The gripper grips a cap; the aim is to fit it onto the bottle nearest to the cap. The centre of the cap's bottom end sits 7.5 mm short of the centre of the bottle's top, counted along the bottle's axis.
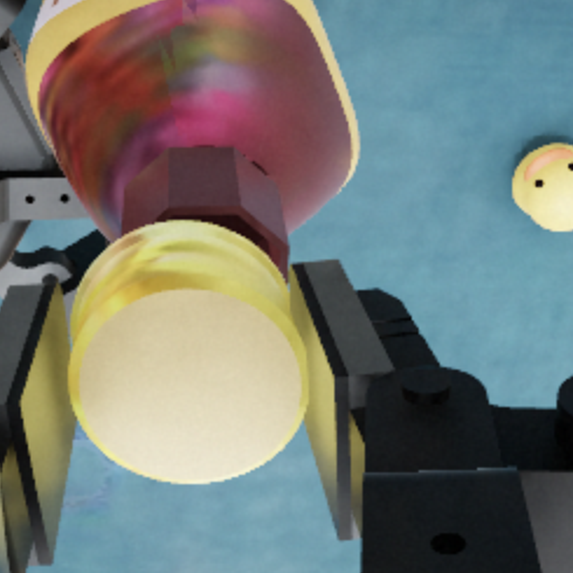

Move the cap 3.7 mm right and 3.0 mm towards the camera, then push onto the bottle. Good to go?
Not yet. Swing the cap's back end 17° away from the camera, pivoting on its leading end. Then make that move, and push it straight on.
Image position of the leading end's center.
(182, 324)
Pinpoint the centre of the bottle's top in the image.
(204, 277)
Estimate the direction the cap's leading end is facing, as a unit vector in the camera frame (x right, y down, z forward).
[-0.08, -0.16, 0.98]
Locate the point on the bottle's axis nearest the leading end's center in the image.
(206, 307)
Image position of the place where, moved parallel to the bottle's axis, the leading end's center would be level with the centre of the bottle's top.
(181, 294)
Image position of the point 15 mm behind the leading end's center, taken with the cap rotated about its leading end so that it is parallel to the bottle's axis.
(185, 391)
